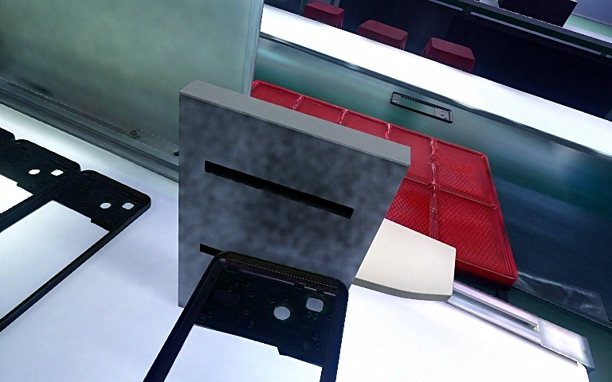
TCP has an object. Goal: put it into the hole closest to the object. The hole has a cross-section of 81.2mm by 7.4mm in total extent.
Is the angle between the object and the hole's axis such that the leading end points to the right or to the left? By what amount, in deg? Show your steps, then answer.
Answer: Leading end at (283, 267)
50 mm back along its center line: (256, 344)
If it were straight, that would be at (255, 344)
The difference has a component of 1.3 px to the right
At about 2.07 px/mm, that's 1.3 / 2.07 = 0.6 mm
Its rear end leans asin(0.6 / 50) = 1° that way, so its leading end points to the left
=> 1 degree left
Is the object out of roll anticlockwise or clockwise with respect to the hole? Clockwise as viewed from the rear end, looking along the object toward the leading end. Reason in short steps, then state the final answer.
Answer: Across its leading end, its midline runs from (226, 252) to (341, 282)
Matched to the hole, that would run from (226, 249) to (340, 286)
So it's rolled about 5° anticlockwise
=> Anticlockwise
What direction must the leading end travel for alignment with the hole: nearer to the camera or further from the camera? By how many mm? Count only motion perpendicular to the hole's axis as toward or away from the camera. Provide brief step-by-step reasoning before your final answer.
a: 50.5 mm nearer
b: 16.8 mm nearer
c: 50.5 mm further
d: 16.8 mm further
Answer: Leading end at (283, 267), hole at (260, 267)
Gap along the axis ≈ 6.8 mm
Pushed straight in, it lands at (286, 259)
Its miss has a component of 17.6 px nearer to the camera
Scale that way ≈ 1.05 px/mm
Offset = 17.6 / 1.05 = 16.8 mm
=> d
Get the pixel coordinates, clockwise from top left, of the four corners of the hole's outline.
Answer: (200, 243), (322, 284), (320, 291), (199, 251)
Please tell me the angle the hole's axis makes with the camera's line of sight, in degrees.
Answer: 52
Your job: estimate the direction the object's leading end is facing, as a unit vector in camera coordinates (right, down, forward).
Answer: [0.21, -0.58, 0.78]
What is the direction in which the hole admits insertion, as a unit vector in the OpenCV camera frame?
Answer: [0.22, -0.58, 0.78]
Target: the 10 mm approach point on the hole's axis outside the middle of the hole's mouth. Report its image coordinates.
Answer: (254, 279)
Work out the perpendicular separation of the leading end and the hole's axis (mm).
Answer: 21.2
